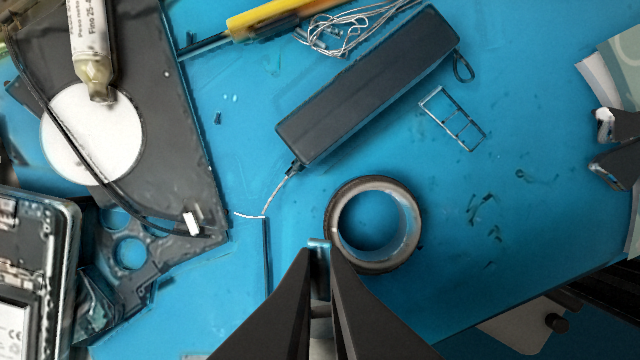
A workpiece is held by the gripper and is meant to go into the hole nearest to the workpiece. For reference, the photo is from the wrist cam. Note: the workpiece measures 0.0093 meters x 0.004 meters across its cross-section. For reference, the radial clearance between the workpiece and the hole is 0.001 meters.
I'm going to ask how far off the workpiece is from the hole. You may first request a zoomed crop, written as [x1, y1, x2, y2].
[260, 210, 400, 350]
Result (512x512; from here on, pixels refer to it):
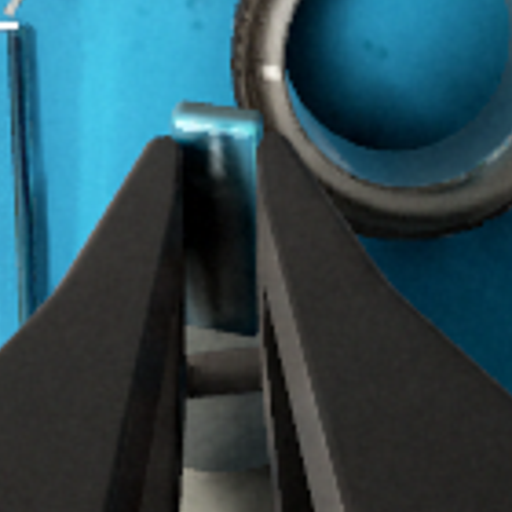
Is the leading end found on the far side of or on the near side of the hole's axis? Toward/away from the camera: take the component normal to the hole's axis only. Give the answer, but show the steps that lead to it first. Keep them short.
Leading end at (222, 321), hole at (229, 371)
Gap along the axis ≈ 5.5 mm
Pushed straight in, it lands at (227, 357)
Its miss has a component of 14.5 px to the far side
Scale that way ≈ 7.02 px/mm
Offset = 14.5 / 7.02 = 2.1 mm
Answer: far side
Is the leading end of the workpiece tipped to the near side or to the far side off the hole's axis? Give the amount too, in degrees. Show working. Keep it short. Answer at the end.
If it were straight, the workpiece would be seen about 45° from end-on
It's seen about 42° from end-on
Its tail end leans 45 - 42 = 3° to the near side, so its leading end points to the far side
Answer: far side, 3 deg
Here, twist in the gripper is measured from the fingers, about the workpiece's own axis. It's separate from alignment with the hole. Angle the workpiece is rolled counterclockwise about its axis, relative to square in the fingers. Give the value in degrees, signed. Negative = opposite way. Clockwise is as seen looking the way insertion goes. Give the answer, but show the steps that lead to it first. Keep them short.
Across its leading end, its midline runs from (182, 313) to (262, 328)
Square in the fingers, that would run from (181, 322) to (263, 320)
So it's rolled about 15° clockwise
Answer: -15
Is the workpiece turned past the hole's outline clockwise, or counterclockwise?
clockwise
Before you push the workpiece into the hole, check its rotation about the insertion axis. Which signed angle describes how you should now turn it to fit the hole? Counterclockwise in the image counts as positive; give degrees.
+17°
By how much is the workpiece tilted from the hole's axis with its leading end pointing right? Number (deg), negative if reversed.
-5
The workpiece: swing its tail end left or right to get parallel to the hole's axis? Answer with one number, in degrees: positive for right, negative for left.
-5
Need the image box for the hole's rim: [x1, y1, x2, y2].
[179, 345, 281, 399]
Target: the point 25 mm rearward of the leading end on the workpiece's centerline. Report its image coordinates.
(217, 145)
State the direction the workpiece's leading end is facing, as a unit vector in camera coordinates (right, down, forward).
[0.02, 0.90, 0.45]
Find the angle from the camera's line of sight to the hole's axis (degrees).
43 deg
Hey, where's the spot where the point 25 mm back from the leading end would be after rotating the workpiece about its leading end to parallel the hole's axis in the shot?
(194, 138)
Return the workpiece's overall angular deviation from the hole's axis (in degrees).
6 deg
